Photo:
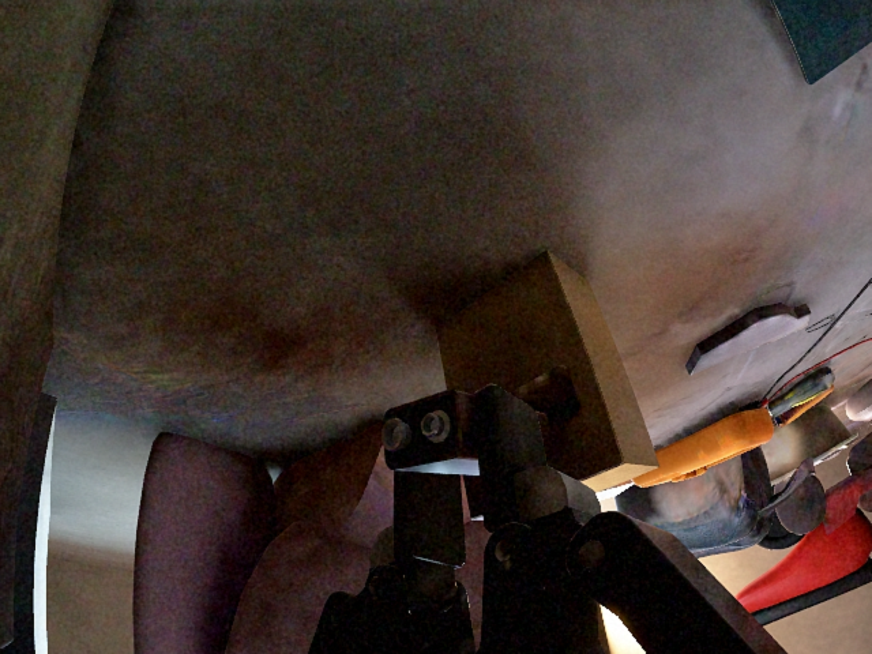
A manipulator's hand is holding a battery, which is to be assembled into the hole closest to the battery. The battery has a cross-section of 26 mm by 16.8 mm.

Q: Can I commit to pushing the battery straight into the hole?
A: No. Swing the battery's rear end 4 degrees away from the camera, pivoting on its leading end. Turn it 9 degrees counterclockwise, as seen from its rear end. Shift the battery 14.4 mm up in the image and 3.4 mm toward the camera. Then push it straight in.
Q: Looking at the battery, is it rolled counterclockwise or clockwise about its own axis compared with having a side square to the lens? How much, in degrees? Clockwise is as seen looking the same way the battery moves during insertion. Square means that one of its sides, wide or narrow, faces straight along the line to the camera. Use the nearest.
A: Counterclockwise, 17 degrees
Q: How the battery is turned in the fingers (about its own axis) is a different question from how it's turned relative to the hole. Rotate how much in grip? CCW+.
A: +12°
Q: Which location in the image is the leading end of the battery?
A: (516, 445)
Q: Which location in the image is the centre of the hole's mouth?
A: (538, 404)
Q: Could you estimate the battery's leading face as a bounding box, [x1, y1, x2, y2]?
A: [481, 410, 555, 476]
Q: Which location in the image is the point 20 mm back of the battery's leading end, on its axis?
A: (479, 440)
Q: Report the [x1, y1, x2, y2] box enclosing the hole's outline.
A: [500, 361, 582, 445]
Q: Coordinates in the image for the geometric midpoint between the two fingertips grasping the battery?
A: (463, 423)
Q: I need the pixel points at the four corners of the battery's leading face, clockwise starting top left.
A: (481, 428), (548, 410), (555, 463), (486, 476)
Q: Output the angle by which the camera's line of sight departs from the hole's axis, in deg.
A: 35 degrees
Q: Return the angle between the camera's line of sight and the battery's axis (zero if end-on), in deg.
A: 33 degrees
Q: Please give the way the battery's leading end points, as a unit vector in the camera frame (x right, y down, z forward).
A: [0.67, 0.28, 0.69]
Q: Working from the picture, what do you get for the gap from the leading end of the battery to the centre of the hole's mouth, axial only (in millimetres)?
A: 2.3 mm
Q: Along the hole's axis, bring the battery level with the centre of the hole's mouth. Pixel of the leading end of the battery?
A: (520, 446)
